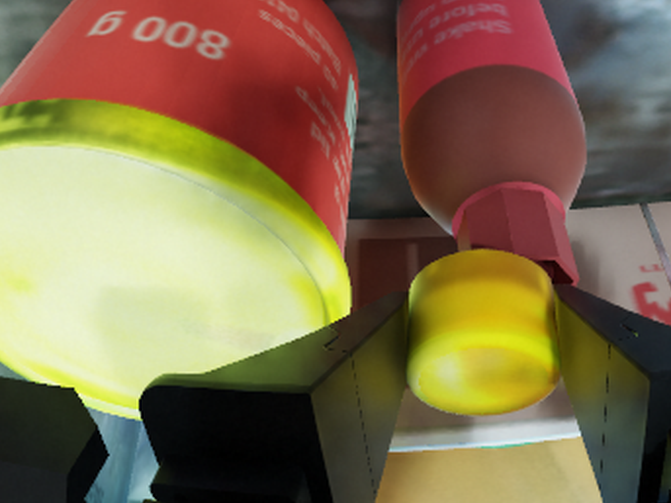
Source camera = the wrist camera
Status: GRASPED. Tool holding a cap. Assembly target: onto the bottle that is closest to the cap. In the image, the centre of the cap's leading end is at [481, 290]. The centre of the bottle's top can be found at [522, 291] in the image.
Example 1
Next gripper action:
Swing the cap's tail end 5 deg to the right, pivoting on its leading end. Shift the cap 9.7 mm to the right and 5.7 mm further from the camera. Then slide it straight on.
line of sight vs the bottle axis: 52 deg
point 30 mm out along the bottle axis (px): [541, 392]
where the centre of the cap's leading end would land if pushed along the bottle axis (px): [480, 283]
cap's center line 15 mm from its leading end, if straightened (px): [488, 340]
